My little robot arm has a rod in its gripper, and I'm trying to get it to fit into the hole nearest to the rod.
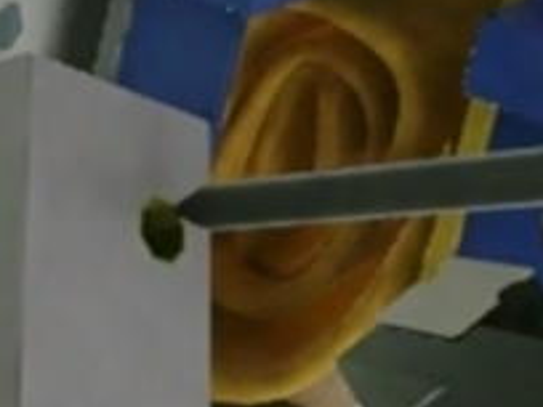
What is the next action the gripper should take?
Swing the rod's rear end 6° toward the top of the picture and 16° away from the viewer, pivoting on its leading end. Move the rod 2 mm toward the bottom of the picture. Then slide it straight in.
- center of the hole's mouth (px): (162, 229)
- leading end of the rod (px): (179, 209)
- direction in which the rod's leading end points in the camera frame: [-0.58, 0.17, 0.79]
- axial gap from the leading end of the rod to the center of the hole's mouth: 4 mm
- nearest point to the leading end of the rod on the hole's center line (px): (182, 224)
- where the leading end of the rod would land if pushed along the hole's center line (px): (160, 215)
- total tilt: 17°
